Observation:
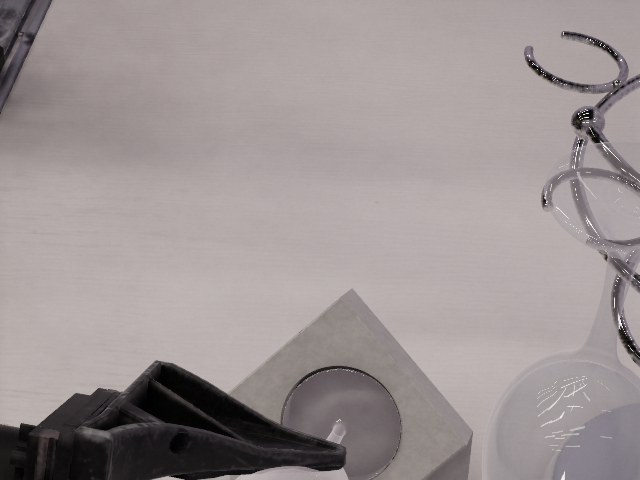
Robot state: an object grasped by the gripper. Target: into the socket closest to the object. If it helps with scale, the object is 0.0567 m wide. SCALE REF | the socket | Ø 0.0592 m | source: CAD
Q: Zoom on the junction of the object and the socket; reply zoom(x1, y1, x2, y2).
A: zoom(210, 220, 470, 480)
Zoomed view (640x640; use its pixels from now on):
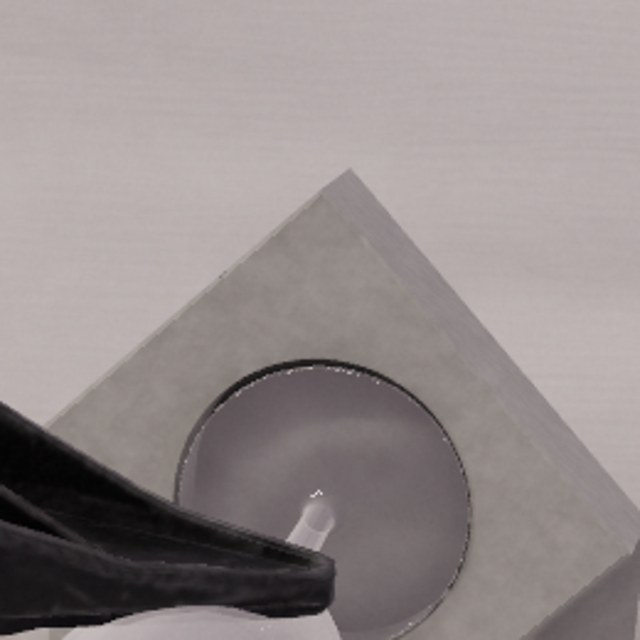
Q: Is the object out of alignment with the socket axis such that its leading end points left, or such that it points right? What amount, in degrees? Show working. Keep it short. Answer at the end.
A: Leading end at [323, 509]
50 mm back along its center line: [287, 574]
If it were straight, that would be at [269, 573]
The difference has a component of 18.3 px right
At about 5.44 px/mm, that's 18.3 / 5.44 = 3.4 mm
Its back end leans asin(3.4 / 50) = 4° that way, so its leading end points left
Answer: Left, 4°
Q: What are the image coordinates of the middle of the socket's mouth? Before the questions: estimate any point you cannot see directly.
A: [320, 508]
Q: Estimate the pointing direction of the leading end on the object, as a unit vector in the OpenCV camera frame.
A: [0.14, -0.11, 0.98]
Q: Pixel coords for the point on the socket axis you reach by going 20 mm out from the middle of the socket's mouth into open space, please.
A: [300, 532]
